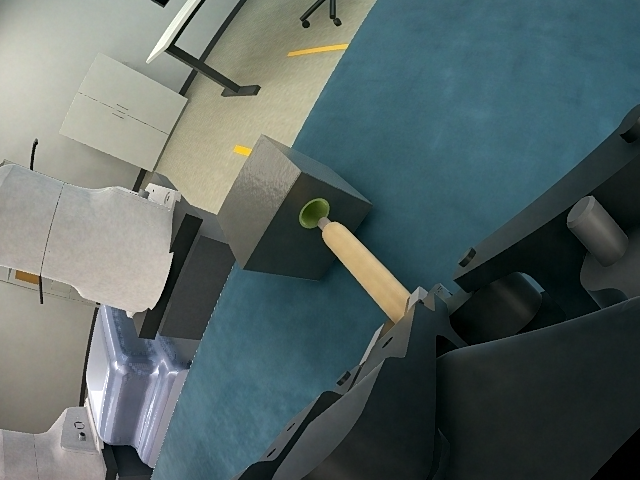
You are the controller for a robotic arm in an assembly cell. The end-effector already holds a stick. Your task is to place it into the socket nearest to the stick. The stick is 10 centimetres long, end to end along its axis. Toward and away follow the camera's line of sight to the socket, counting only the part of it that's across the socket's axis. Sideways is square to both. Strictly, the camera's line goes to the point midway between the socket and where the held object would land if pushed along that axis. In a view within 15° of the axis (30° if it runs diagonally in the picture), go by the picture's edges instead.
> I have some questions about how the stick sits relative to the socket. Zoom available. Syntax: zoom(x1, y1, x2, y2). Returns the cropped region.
zoom(270, 170, 380, 280)
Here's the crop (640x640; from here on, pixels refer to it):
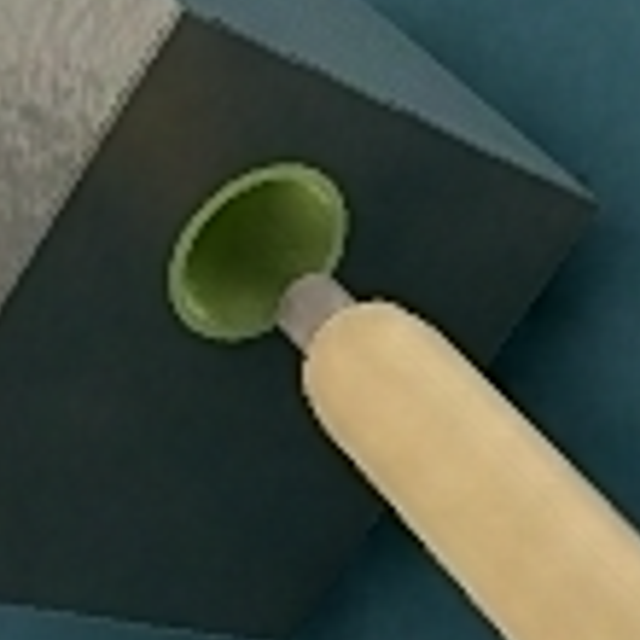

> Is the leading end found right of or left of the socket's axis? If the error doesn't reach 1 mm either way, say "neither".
neither

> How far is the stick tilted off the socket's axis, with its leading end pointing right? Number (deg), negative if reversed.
-0.7

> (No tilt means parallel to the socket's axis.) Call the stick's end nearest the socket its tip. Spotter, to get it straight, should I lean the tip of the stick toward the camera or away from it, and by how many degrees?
Away from the camera, 3.8°

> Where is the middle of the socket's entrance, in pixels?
[260, 254]

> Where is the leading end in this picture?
[301, 295]

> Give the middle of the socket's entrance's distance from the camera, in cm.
16.0 cm

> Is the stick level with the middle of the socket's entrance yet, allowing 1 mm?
no

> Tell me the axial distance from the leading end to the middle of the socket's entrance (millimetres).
4.6 mm

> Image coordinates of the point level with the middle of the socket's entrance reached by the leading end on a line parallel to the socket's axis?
[275, 267]
